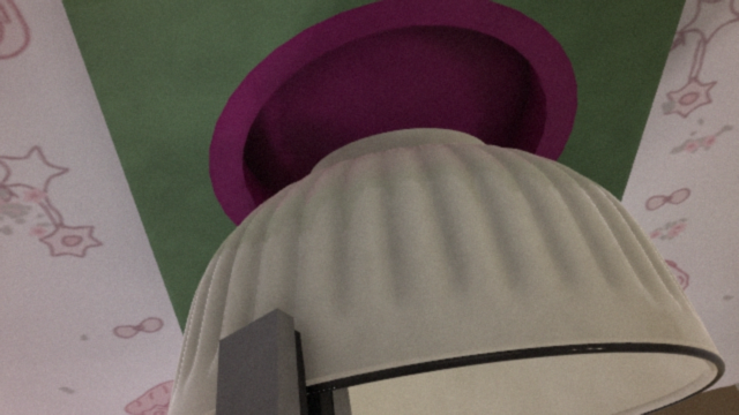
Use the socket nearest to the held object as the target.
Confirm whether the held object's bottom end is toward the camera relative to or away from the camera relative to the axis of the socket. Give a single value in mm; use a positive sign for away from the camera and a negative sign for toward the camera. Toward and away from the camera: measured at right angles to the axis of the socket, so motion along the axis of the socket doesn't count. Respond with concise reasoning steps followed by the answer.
Leading end at [399, 174], socket at [397, 150]
Gap along the axis ≈ 7.3 mm
Pushed straight in, it lands at [392, 153]
Its miss has a component of 1.3 px away from the camera
Scale that way ≈ 2.6 px/mm
Offset = 1.3 / 2.6 = 0.5 mm
Answer: 0.5

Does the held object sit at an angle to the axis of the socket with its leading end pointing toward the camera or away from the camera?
toward

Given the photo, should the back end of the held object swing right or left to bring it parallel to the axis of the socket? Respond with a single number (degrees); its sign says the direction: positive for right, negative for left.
8

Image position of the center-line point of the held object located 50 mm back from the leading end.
[433, 371]

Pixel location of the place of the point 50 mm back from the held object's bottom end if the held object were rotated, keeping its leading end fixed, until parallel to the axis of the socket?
[455, 345]

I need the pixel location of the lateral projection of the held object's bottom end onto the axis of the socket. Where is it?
[404, 171]

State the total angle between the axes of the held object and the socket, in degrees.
16 deg
